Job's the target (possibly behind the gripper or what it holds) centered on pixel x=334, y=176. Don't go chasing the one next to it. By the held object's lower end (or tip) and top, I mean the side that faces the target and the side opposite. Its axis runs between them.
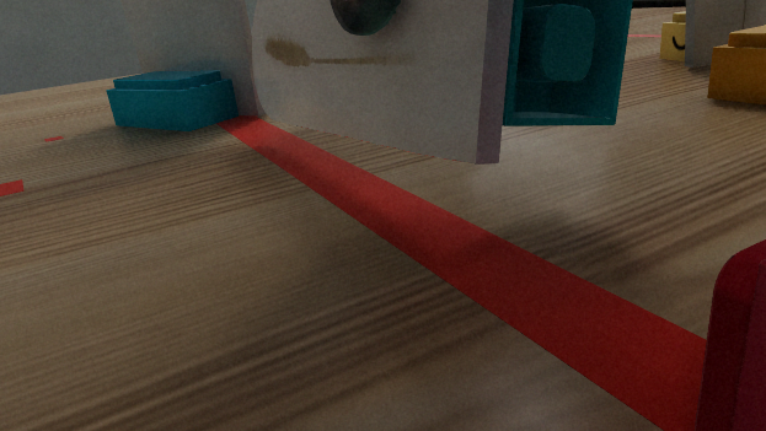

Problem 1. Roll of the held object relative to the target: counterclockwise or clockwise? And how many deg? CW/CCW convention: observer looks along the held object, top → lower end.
0.6 degrees counterclockwise
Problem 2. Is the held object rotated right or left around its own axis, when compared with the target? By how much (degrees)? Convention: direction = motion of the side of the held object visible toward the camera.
0.6 degrees right
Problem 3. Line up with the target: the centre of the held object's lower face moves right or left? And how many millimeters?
0.9 mm left
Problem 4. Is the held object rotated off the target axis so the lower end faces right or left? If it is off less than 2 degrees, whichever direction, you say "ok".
left
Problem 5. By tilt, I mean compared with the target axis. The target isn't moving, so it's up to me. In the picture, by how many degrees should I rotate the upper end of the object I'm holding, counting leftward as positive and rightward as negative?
9.1°
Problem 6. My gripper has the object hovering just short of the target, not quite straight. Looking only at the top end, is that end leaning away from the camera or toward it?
Away from the camera.
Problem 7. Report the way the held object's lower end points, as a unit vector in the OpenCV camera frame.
[-0.04, 0.97, 0.23]
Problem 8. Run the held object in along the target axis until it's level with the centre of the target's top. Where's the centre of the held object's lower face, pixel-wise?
(337, 175)
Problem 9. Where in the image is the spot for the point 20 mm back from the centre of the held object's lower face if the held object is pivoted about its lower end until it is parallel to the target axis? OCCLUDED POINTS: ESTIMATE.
(322, 68)
